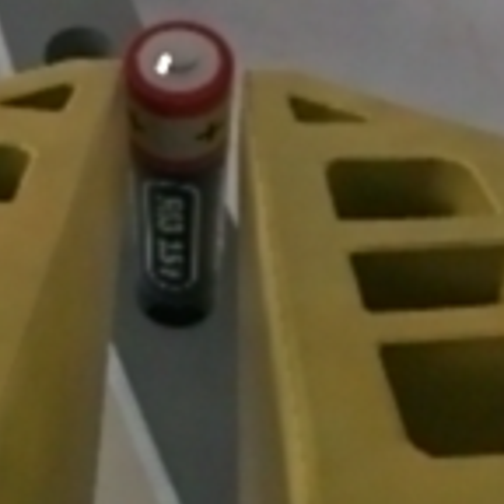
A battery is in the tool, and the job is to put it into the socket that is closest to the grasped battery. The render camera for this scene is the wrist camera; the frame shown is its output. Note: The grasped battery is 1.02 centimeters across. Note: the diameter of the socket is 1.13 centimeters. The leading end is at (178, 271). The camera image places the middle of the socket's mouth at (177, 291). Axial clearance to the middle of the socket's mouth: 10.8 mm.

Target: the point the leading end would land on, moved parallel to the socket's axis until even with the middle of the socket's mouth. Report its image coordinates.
(177, 301)
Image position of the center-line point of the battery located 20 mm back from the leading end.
(178, 191)
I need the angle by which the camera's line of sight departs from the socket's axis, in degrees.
21.3
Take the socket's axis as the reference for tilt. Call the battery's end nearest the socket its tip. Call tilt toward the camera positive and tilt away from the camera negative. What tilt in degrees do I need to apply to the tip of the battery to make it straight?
-4.0°
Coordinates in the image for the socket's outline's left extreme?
(134, 288)
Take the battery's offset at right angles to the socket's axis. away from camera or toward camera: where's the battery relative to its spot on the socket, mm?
toward camera, 1.5 mm
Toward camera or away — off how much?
1.5 mm toward the camera.
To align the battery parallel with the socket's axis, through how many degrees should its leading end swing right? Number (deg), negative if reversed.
-1.3
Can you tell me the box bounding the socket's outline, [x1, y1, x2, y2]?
[134, 254, 219, 329]
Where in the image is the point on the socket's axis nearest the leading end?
(178, 260)
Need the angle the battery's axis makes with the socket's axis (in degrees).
4.2
